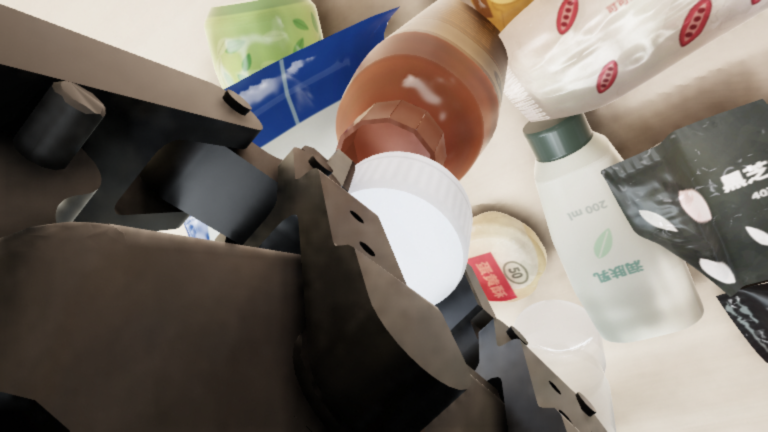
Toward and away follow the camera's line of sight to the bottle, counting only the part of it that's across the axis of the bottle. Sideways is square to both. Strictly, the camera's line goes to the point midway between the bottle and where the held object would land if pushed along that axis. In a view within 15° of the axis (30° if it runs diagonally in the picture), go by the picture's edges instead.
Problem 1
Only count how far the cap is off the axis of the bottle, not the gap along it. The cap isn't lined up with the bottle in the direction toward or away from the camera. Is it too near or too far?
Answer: Too far
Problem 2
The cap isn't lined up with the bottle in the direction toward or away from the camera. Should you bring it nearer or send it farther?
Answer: Nearer
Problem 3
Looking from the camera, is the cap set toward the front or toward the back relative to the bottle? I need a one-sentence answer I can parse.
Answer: It is set toward the back.
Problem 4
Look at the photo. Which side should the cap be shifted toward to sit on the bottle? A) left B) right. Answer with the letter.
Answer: A
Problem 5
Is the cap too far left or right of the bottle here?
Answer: right
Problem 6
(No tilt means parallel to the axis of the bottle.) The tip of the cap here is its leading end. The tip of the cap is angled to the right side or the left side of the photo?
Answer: It is angled to the left side.
